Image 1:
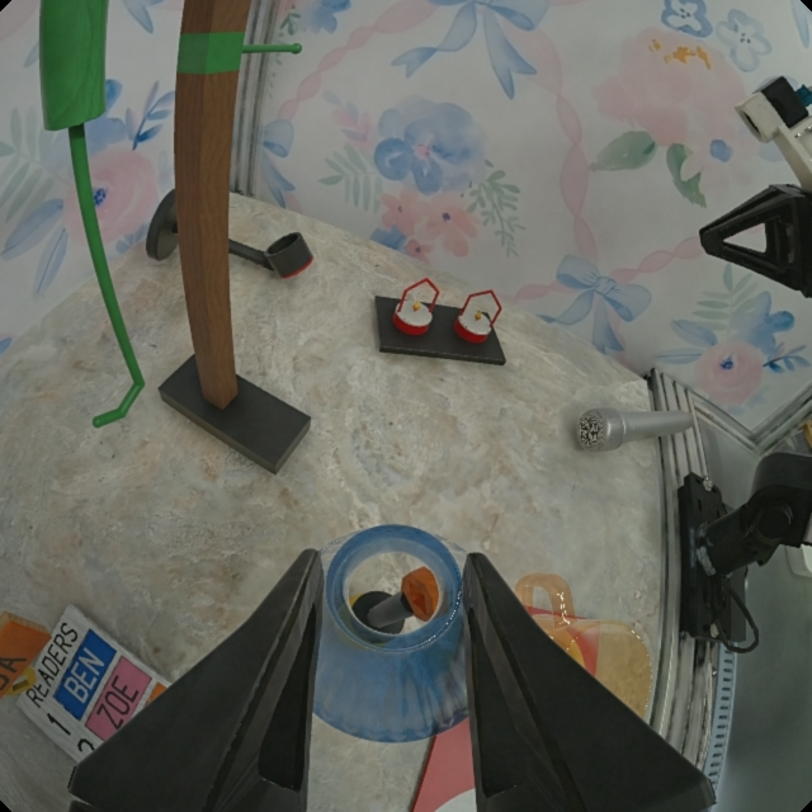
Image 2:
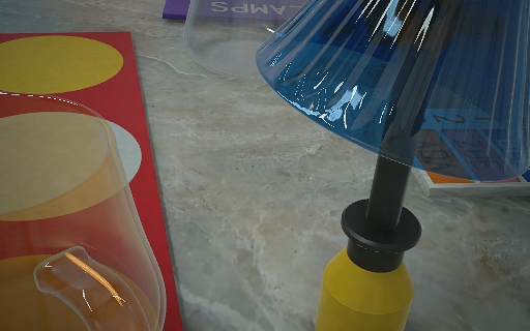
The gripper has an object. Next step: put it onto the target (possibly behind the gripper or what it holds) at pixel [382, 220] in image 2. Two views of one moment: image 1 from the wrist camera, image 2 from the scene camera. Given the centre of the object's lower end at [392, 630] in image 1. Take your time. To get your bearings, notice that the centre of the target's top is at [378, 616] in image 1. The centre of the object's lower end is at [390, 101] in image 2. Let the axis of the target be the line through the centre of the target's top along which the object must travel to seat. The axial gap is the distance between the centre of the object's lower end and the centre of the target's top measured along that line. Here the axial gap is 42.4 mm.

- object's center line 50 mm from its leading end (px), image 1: [393, 608]
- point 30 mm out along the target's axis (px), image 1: [391, 610]
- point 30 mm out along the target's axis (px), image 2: [397, 149]
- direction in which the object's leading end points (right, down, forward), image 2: [-0.31, 0.83, 0.46]
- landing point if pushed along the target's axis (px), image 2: [369, 203]
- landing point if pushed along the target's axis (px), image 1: [372, 635]

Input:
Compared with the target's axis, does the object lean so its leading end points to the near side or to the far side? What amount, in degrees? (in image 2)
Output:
near side, 7 deg

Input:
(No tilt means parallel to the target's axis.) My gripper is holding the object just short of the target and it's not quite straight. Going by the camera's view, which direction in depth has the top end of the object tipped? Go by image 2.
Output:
Away from the camera

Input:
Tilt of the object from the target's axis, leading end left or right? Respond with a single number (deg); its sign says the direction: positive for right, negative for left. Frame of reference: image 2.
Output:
-12

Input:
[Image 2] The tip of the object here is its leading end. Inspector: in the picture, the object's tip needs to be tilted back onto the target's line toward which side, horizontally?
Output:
Right

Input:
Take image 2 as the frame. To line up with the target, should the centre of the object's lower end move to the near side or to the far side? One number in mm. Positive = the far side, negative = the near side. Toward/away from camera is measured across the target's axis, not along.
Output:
-9.2

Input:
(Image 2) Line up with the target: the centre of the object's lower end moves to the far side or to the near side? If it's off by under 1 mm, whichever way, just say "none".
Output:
near side

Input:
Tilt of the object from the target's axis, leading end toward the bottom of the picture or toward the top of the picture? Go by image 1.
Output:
down

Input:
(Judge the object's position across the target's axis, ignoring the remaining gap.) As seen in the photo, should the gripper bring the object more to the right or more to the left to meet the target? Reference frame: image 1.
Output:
It should bring it more to the right.

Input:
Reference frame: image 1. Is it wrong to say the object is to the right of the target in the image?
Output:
Yes
